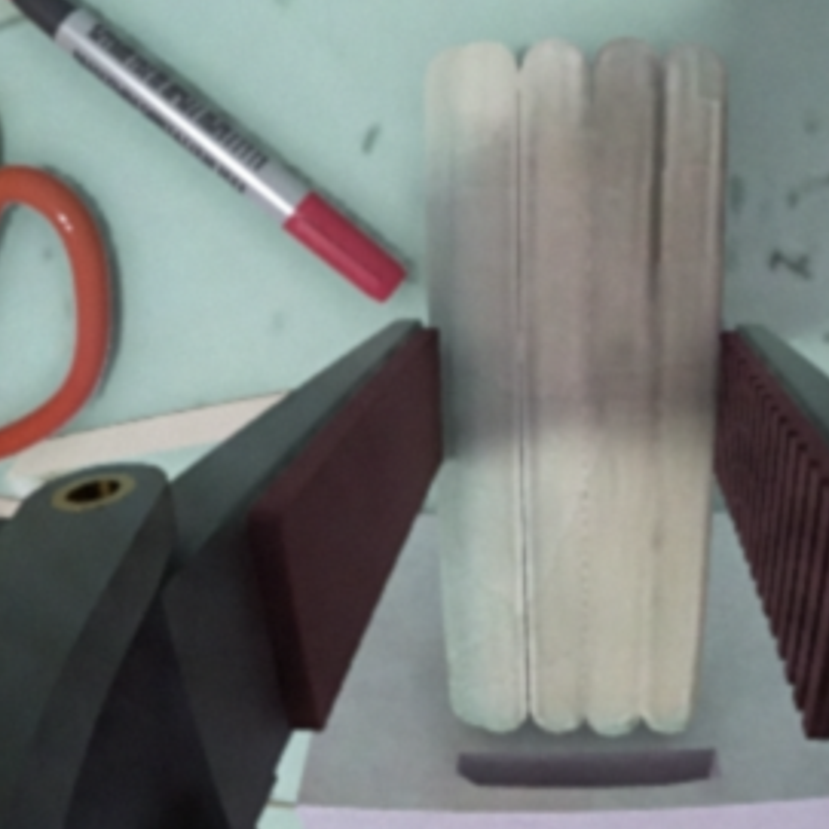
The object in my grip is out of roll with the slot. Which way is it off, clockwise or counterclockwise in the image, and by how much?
Clockwise, by 3°.

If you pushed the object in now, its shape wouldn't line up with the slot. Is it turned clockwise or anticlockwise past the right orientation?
It's turned clockwise past it.

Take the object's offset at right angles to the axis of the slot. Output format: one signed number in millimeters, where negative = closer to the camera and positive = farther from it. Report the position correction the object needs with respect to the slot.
-7.1

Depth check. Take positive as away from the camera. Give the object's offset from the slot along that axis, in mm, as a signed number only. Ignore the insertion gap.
+7.1

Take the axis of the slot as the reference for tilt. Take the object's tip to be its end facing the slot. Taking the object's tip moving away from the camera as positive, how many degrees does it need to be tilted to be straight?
16°

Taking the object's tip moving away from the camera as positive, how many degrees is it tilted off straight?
-16°

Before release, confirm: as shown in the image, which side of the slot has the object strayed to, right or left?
Left

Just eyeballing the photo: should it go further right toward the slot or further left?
It should go further right.

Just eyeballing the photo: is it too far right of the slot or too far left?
It's too far left.

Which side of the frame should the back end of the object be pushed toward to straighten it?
Right

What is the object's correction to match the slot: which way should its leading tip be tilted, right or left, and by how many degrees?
Left, 2 degrees

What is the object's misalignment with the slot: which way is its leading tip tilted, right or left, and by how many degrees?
Right, 2 degrees
